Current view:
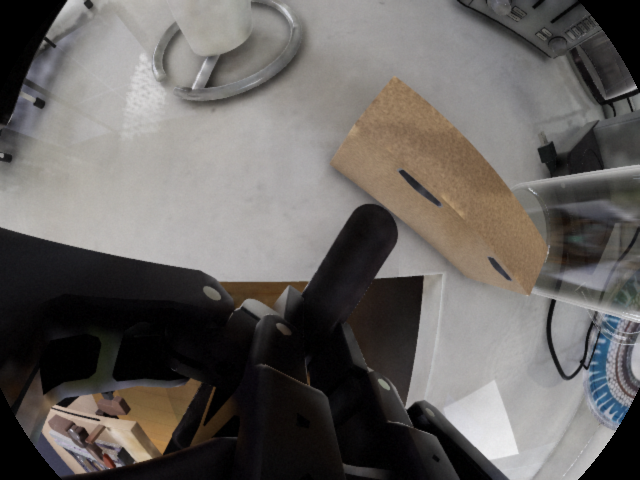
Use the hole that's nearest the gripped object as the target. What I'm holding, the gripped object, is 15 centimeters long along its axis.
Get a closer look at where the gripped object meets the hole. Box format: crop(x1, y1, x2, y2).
crop(220, 110, 490, 380)
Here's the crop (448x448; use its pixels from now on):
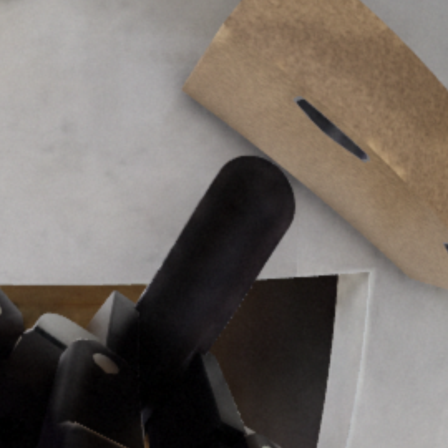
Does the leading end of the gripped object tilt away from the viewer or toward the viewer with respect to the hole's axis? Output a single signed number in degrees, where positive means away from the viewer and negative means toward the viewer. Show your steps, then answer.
If it were straight, the gripped object would be seen about 74° from end-on
It's seen about 62° from end-on
Its tail end leans 74 - 62 = 12° toward the viewer, so its leading end points away from the viewer
Final answer: +12
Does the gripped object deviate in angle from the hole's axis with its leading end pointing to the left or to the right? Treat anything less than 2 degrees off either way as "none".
Left
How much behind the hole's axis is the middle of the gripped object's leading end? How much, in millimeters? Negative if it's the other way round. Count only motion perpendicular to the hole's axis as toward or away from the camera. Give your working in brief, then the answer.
Leading end at (274, 166), hole at (331, 131)
Gap along the axis ≈ 21.3 mm
Pushed straight in, it lands at (311, 109)
Its miss has a component of 6.8 px toward the viewer
Scale that way ≈ 1.38 px/mm
Offset = 6.8 / 1.38 = 4.9 mm
Final answer: -4.9
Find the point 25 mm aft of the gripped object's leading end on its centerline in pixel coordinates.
(230, 239)
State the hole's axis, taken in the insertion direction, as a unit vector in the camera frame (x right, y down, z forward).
[0.57, -0.82, 0.02]
